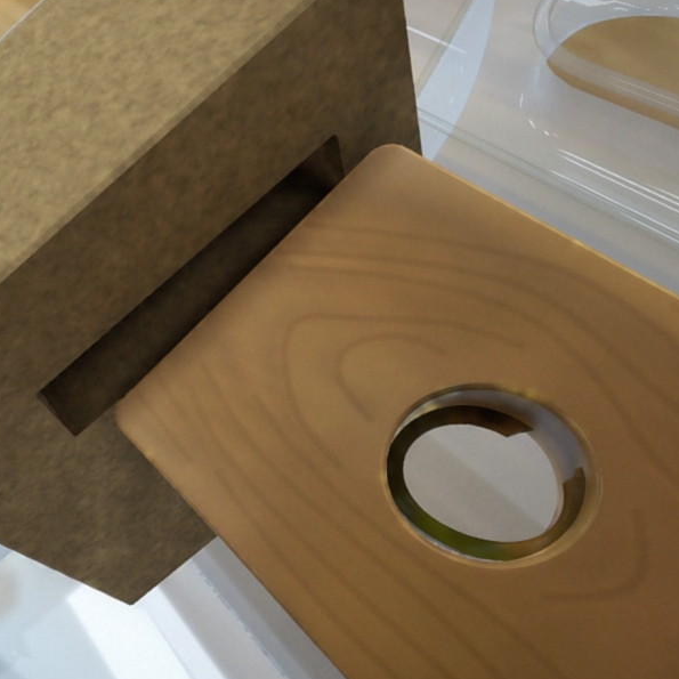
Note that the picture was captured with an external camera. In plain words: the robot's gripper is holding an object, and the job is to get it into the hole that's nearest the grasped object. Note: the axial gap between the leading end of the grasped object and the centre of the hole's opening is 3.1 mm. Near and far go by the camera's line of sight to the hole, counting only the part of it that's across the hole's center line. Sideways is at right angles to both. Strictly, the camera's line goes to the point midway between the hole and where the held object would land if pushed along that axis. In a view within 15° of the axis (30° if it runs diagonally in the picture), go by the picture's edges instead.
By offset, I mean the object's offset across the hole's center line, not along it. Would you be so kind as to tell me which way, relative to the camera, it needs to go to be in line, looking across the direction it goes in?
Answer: Toward the camera
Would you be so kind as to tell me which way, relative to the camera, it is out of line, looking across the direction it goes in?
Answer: Away from the camera
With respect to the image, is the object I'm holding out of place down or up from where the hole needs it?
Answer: up
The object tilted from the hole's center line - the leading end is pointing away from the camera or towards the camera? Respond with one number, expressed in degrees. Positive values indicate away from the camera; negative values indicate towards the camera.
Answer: -9
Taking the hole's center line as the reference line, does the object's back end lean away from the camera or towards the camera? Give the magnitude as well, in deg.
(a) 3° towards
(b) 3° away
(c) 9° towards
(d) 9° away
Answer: d
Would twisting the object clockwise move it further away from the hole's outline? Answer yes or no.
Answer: No
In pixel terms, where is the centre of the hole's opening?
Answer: [195, 296]
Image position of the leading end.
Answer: [237, 293]
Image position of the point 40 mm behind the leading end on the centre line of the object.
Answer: [615, 597]
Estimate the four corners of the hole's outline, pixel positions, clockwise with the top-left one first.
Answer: [28, 399], [335, 132], [352, 199], [75, 437]
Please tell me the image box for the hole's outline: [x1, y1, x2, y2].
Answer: [28, 132, 352, 437]
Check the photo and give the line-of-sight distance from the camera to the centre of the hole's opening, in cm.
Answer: 8.7 cm
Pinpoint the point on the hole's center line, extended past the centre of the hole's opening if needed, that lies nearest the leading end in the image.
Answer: [213, 312]
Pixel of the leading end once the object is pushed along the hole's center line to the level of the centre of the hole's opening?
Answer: [218, 278]
